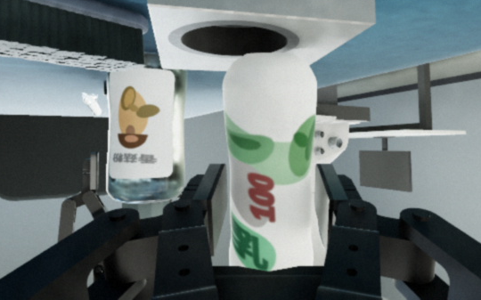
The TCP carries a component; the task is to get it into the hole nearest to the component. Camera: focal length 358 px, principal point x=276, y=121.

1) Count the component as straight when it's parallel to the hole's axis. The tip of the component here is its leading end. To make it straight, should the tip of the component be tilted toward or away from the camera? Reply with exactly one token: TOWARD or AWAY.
AWAY

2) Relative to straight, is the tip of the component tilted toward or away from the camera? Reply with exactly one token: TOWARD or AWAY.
TOWARD

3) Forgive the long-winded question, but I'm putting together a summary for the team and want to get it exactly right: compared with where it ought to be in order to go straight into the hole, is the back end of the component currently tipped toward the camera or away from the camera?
Away

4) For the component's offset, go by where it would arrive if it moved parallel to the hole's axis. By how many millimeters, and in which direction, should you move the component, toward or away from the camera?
4.4 mm away from the camera

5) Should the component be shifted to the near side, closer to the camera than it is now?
No

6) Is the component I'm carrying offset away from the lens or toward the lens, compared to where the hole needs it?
It's offset toward the lens.

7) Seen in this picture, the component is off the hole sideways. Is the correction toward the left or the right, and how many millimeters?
Toward the left, 13.1 mm
